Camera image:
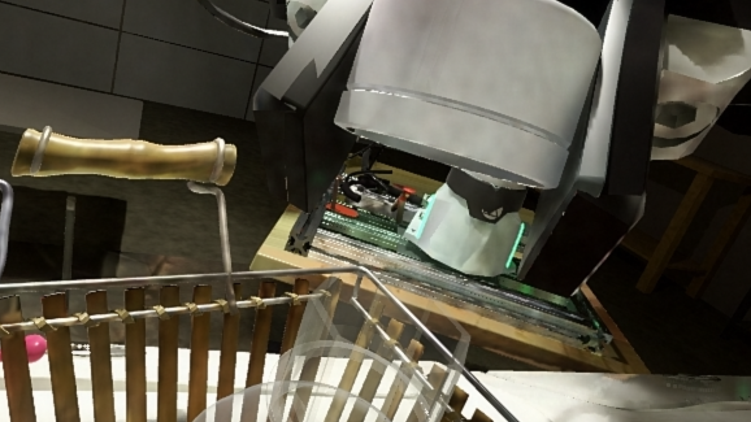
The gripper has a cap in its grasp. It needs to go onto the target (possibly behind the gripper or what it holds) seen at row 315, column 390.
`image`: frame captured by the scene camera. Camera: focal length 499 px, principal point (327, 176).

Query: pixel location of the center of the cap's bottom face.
(439, 156)
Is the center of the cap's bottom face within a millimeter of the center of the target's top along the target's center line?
no
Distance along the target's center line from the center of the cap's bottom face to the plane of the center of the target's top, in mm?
27.2 mm
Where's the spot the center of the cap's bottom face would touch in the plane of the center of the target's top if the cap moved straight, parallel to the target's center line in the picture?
(378, 320)
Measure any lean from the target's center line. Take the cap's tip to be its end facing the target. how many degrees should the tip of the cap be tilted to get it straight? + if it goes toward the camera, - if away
-15.0°
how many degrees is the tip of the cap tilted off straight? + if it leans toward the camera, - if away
+15.0°
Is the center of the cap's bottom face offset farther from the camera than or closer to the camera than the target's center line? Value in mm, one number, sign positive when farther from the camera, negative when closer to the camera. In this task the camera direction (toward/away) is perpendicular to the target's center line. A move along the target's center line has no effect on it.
-2.8
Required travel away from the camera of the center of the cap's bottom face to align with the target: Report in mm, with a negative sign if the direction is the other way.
+2.8
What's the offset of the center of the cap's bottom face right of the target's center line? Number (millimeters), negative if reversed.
-1.4
